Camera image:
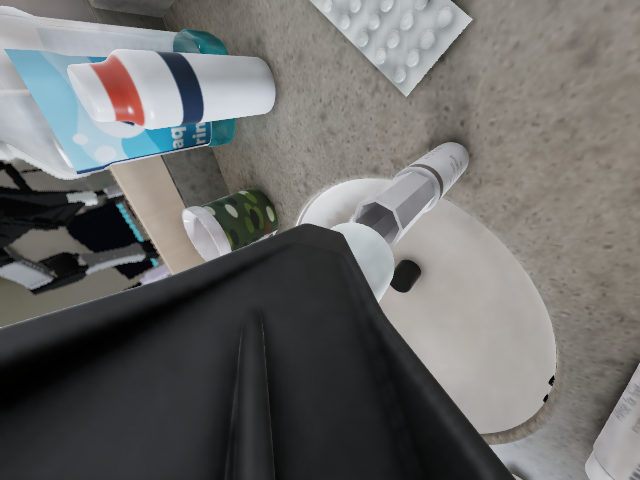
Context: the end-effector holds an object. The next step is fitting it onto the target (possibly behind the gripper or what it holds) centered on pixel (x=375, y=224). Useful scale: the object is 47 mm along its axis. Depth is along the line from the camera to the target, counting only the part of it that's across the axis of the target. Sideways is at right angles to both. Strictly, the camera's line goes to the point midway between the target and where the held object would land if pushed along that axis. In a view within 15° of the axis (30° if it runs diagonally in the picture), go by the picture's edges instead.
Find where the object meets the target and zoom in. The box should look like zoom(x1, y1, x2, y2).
zoom(300, 150, 470, 320)
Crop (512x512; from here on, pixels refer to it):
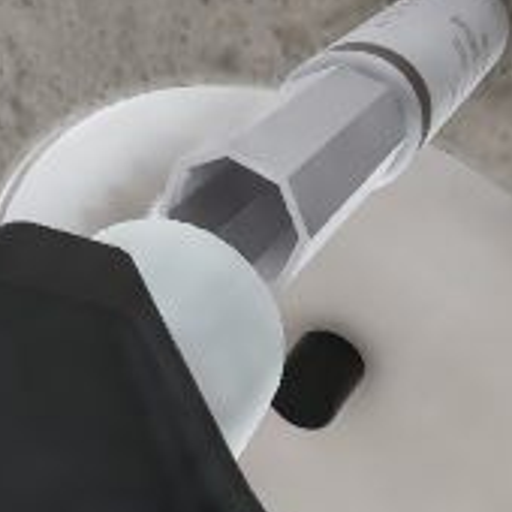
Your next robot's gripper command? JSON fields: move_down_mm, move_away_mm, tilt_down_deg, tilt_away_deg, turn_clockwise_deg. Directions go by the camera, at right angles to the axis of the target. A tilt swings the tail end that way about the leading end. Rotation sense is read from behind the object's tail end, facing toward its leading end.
{"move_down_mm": -4.8, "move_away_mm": 0.1, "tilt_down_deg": 0, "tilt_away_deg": 12, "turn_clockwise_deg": 0}
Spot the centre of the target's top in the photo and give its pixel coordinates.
(228, 225)
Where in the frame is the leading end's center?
(170, 326)
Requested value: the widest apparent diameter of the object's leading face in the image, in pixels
234 px
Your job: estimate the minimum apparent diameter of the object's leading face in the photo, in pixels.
191 px
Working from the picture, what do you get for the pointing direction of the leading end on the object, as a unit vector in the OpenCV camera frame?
[0.53, -0.34, 0.78]
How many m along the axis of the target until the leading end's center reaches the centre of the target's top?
0.0230 m
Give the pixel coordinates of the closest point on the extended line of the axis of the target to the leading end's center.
(144, 299)
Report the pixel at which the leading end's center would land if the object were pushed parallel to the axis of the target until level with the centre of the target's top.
(251, 247)
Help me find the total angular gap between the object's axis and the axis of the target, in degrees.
12 degrees
